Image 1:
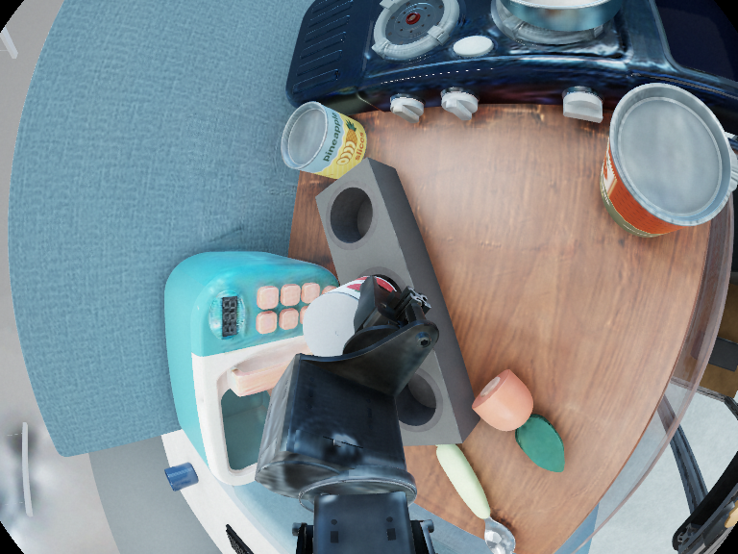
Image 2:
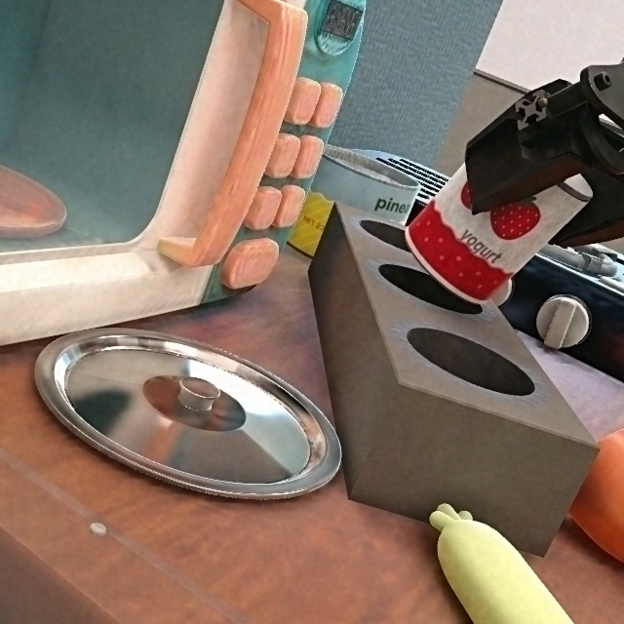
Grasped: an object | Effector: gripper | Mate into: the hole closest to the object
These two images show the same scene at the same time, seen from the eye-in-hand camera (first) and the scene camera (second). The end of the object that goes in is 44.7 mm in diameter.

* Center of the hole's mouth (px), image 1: (378, 304)
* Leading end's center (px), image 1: (371, 306)
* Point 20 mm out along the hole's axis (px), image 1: (361, 308)
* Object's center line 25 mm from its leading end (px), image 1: (359, 315)
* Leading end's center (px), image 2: (445, 266)
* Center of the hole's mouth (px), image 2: (430, 288)
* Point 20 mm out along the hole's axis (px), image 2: (449, 244)
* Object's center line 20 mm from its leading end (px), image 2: (478, 231)
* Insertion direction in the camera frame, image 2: [-0.35, 0.89, 0.30]
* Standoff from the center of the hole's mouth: 0.011 m
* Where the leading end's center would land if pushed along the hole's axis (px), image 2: (434, 290)
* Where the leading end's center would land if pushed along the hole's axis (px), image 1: (380, 304)
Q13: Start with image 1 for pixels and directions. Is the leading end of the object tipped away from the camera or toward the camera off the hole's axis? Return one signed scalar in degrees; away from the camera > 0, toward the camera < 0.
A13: +18
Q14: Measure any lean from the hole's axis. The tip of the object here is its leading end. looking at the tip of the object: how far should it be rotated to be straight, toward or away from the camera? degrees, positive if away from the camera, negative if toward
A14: -18°
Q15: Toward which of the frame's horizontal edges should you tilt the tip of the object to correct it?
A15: Toward the bottom edge
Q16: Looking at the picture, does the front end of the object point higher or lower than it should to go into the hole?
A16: higher
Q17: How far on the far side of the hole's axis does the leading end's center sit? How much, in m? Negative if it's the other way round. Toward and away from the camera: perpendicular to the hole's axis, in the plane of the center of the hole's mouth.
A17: -0.002
